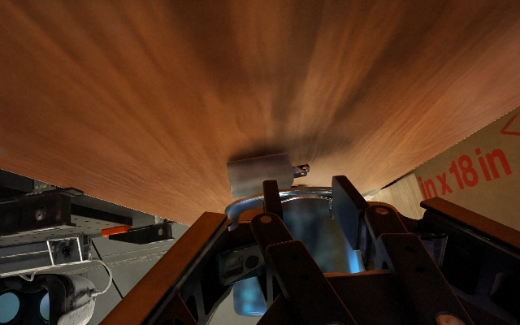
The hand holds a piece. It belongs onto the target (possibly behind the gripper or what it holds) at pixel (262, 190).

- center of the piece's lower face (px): (290, 206)
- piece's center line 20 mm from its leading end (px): (293, 233)
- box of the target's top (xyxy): [230, 181, 294, 199]
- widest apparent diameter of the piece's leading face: 135 px
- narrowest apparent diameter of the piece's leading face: 32 px
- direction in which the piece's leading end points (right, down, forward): [-0.08, -0.93, 0.37]
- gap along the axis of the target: 16.6 mm
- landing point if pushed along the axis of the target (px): (286, 184)
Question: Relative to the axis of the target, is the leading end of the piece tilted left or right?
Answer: right
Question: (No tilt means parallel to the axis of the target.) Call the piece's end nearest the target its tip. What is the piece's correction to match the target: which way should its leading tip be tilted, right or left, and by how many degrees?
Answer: Left, 5 degrees
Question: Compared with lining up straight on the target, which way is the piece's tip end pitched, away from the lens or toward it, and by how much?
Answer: Away from the lens, 6°
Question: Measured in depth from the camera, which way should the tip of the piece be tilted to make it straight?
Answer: Toward the camera
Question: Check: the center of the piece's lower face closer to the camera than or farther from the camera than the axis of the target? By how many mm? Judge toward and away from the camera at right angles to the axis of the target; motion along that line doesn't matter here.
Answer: Unclear from this view: somewhere between 17.0 mm closer and 0.0 mm. A closer look or another angle would help.
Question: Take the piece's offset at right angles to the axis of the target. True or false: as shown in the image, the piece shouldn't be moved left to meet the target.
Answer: False
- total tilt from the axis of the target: 8°
